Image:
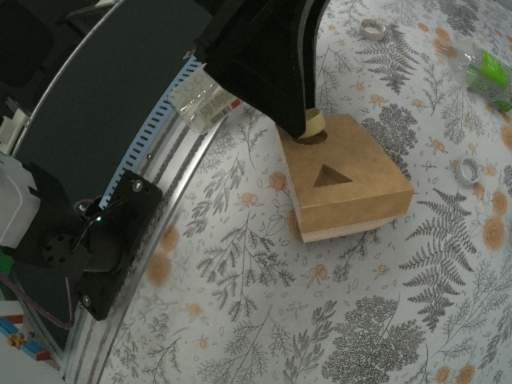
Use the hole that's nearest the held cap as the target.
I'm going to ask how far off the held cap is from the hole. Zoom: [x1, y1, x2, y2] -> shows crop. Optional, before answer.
[250, 90, 350, 190]
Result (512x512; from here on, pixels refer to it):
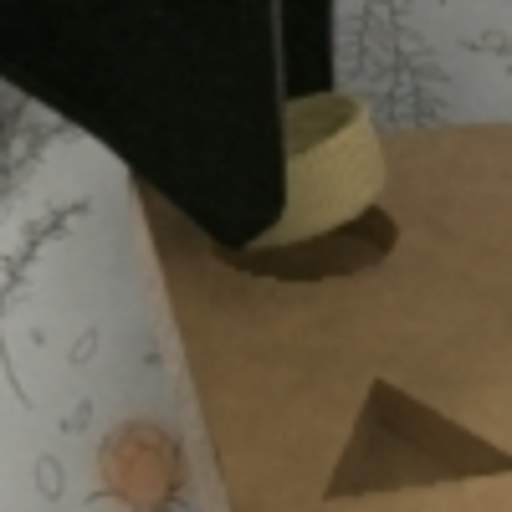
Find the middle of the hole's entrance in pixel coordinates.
(301, 231)
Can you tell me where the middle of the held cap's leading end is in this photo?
(302, 206)
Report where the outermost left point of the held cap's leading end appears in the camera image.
(218, 232)
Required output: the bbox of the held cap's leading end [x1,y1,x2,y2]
[218, 165, 388, 251]
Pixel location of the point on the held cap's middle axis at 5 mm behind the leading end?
(292, 179)
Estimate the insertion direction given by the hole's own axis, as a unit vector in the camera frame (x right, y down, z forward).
[0.14, 0.75, 0.64]
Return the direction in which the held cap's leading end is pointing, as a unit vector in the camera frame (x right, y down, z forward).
[0.41, 0.76, 0.50]
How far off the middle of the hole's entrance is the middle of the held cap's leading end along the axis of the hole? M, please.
0.0045 m
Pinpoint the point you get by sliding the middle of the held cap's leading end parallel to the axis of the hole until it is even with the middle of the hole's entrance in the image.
(302, 231)
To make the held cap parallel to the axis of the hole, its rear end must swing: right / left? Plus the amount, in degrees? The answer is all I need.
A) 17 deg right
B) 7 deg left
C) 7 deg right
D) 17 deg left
A
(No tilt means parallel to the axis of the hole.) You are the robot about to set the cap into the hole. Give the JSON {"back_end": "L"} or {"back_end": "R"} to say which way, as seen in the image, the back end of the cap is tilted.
{"back_end": "L"}
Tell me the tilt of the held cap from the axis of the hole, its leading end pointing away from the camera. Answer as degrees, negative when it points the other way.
-4
